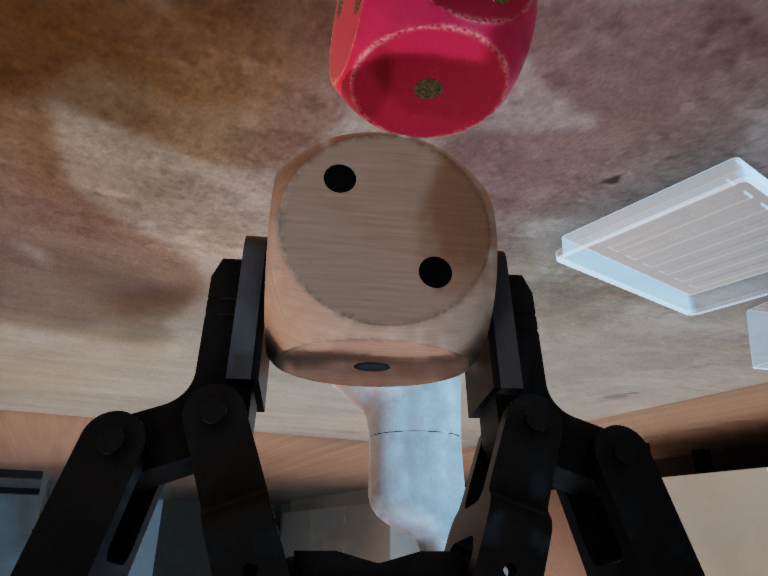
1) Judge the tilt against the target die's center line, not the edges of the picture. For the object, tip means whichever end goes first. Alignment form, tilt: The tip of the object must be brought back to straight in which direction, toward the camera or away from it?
The tip must be brought back 2° away from the camera.
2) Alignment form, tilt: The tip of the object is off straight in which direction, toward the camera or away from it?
The tip is off straight by 2° toward the camera.
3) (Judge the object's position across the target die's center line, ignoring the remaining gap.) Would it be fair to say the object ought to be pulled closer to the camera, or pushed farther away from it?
pushed
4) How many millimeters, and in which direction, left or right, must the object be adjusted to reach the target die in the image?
14.6 mm, right
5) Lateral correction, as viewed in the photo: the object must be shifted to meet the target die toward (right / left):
Right
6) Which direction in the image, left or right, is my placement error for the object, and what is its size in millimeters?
Left, 14.6 mm
